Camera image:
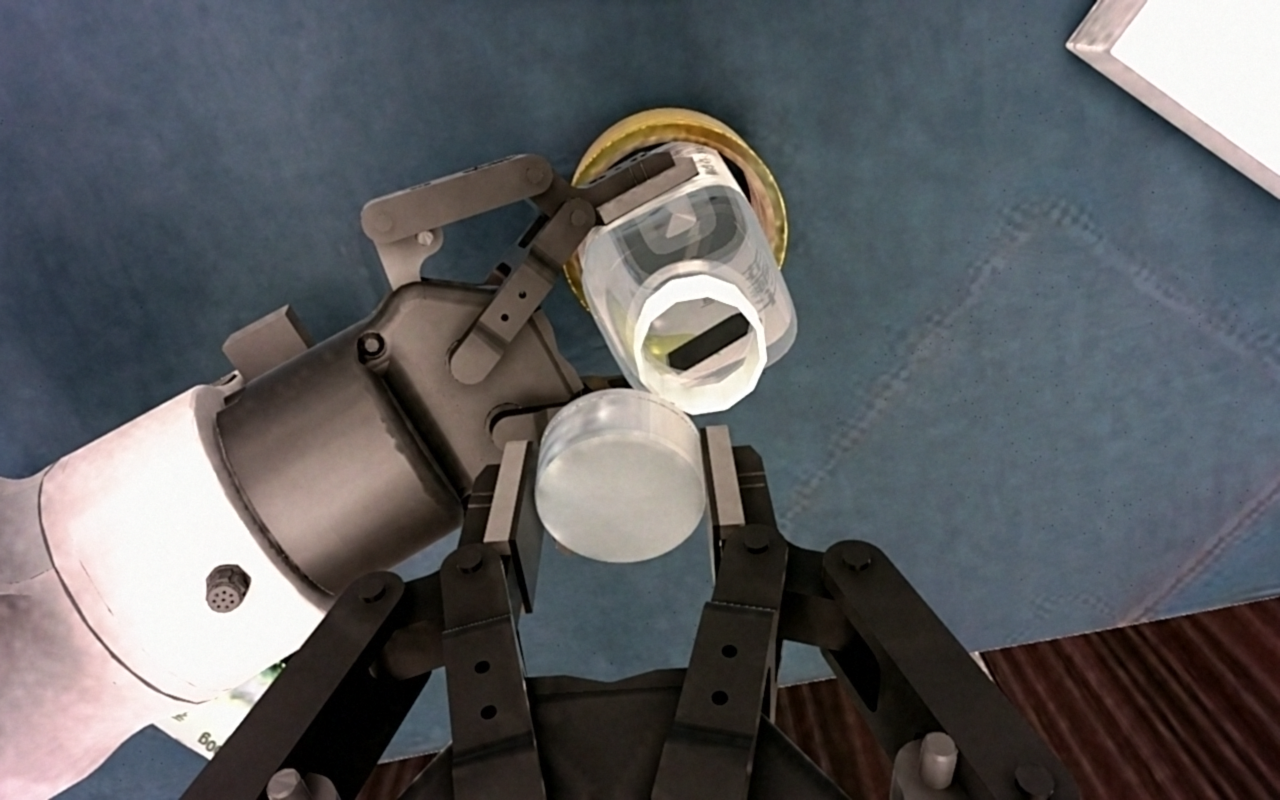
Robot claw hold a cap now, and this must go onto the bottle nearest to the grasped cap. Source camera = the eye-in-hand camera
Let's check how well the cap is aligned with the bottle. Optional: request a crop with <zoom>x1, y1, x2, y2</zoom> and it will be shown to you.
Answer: <zoom>420, 120, 850, 550</zoom>
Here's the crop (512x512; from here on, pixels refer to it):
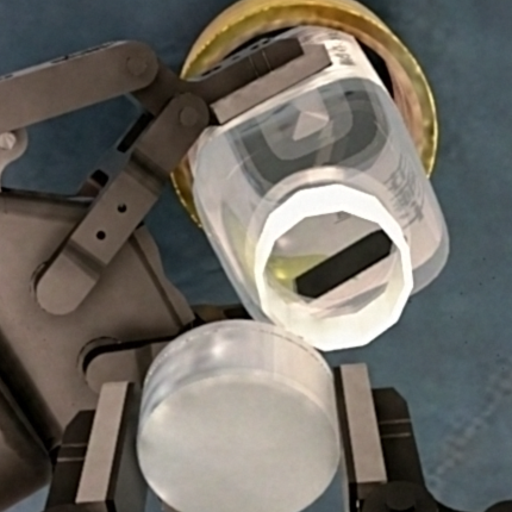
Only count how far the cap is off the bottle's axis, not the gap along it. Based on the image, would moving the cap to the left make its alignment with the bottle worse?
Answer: Yes
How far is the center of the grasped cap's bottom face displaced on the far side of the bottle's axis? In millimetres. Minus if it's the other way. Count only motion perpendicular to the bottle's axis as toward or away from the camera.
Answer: 17
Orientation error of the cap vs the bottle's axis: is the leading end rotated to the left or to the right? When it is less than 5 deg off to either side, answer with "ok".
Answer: ok
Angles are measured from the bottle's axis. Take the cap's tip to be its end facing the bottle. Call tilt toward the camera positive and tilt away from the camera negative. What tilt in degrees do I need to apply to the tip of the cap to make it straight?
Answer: -9.0°
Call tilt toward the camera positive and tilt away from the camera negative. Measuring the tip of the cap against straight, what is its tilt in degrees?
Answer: +9.0°
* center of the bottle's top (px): (333, 279)
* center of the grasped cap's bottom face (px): (239, 399)
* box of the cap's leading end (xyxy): [143, 319, 335, 472]
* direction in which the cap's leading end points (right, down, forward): [0.00, -0.55, 0.83]
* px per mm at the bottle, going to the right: 4.5
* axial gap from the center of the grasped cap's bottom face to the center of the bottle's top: 20 mm
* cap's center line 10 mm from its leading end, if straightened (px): (239, 423)
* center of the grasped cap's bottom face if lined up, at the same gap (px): (341, 316)
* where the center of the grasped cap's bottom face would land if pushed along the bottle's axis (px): (241, 357)
